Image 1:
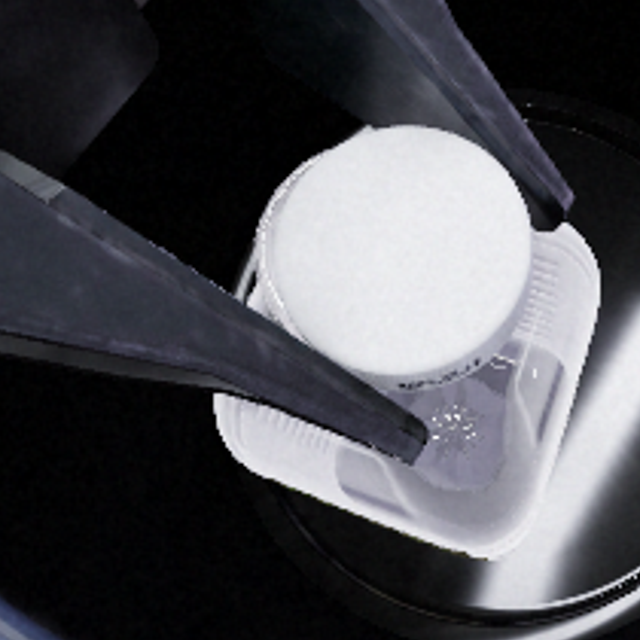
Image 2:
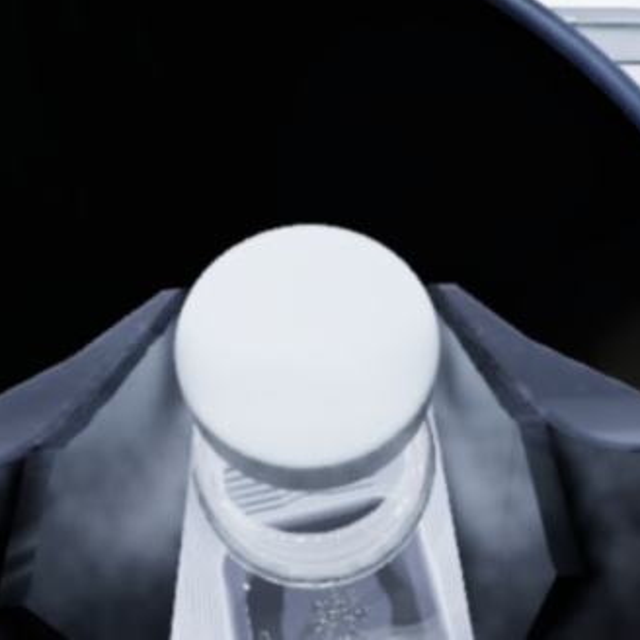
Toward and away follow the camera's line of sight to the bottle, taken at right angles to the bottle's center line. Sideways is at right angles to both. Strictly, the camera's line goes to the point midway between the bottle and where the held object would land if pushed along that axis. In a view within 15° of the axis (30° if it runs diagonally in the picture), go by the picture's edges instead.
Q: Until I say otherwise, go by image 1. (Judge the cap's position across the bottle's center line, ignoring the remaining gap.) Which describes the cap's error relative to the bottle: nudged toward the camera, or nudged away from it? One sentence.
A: It's nudged toward the camera.
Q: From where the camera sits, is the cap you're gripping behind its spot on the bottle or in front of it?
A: In front
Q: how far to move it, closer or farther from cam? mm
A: farther, 8.6 mm
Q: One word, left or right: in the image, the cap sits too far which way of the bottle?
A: right
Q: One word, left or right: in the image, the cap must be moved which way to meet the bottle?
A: left
